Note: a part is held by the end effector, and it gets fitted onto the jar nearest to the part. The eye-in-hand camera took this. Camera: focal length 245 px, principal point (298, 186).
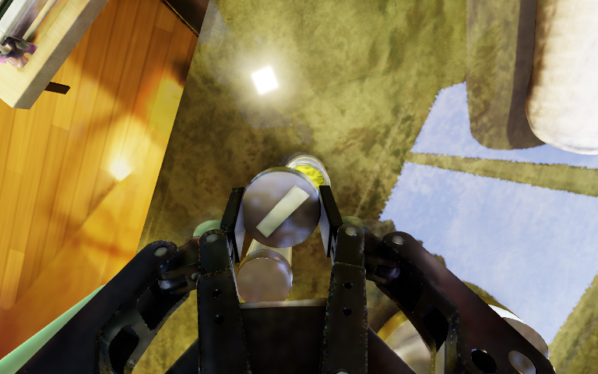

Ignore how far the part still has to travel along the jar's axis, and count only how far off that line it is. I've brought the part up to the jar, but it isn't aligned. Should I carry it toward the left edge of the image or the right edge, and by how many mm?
The right edge, 13 mm
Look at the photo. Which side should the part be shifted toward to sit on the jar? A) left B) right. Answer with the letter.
B
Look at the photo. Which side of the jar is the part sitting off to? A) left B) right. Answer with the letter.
A
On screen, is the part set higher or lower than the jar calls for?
lower
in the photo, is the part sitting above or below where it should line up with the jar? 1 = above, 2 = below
2
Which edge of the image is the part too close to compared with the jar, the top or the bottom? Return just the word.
bottom
